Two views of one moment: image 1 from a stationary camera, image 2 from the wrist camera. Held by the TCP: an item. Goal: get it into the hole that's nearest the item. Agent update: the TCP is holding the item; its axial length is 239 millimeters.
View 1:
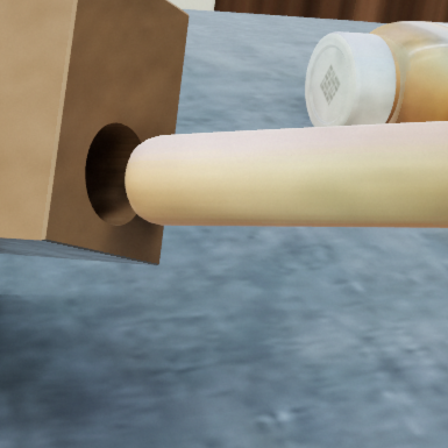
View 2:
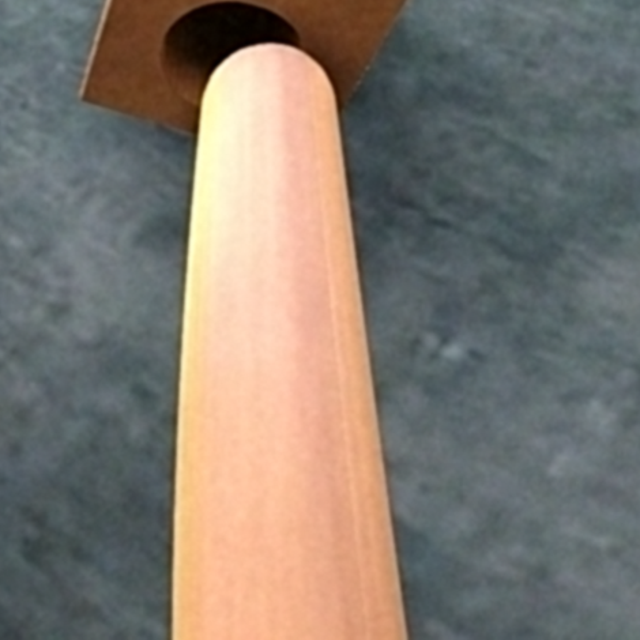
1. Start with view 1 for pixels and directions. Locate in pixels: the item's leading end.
[140, 181]

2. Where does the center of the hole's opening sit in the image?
[117, 174]

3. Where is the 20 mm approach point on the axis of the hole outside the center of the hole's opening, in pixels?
[221, 175]

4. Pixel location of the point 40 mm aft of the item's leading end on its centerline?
[363, 177]

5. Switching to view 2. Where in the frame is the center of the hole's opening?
[232, 61]

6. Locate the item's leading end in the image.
[267, 80]

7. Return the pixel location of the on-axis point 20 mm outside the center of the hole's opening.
[229, 185]

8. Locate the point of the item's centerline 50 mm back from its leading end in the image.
[292, 497]

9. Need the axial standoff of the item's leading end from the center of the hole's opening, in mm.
1.5 mm

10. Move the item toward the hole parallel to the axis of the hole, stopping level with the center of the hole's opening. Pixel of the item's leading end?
[267, 72]

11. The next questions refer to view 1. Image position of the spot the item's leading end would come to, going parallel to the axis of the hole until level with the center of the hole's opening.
[133, 180]

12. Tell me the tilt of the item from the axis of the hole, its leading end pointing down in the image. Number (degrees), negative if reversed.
1

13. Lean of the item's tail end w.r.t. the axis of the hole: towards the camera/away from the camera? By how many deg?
0 deg

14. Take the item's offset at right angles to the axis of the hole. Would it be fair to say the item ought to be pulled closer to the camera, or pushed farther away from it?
pulled

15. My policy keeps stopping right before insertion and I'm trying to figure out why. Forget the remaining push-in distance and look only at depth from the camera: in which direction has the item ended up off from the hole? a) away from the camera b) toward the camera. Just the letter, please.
a

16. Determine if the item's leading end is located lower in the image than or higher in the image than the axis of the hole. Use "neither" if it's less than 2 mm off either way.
neither

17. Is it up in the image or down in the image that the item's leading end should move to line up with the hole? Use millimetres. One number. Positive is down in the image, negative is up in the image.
-1.1

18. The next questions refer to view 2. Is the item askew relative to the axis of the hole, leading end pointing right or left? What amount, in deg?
left, 1 deg

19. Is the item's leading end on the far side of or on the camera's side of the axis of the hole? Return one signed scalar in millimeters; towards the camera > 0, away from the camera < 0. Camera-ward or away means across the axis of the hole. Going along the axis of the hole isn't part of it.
-1.8

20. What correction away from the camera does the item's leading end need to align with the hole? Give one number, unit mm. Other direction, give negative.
-1.8
